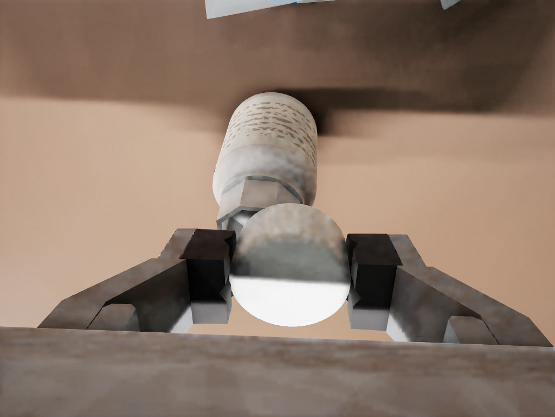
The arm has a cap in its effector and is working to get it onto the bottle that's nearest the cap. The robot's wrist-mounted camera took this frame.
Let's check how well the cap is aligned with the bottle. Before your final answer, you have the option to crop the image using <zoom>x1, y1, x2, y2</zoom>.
<zoom>170, 100, 440, 370</zoom>
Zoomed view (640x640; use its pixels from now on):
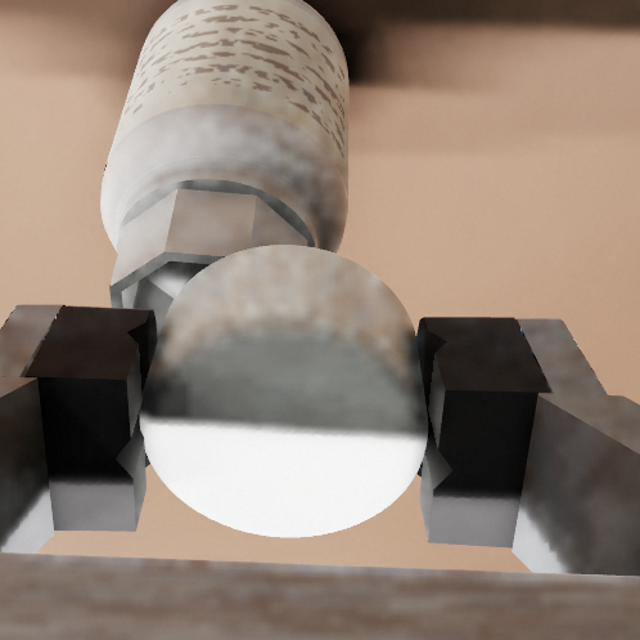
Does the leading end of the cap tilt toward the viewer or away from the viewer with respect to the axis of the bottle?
Away
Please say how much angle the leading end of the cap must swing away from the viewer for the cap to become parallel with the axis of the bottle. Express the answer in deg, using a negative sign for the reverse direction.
-15
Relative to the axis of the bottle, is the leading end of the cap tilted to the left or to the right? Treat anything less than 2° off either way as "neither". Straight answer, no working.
neither
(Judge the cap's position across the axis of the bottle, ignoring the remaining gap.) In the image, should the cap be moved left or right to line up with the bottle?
Left
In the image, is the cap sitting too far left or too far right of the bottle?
Right
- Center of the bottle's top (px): x=206, y=322
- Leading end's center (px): x=287, y=355
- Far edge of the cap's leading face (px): x=273, y=451
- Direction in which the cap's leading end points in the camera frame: [0.08, -0.50, 0.86]
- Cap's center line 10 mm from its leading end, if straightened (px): x=282, y=429
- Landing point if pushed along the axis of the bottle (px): x=289, y=328
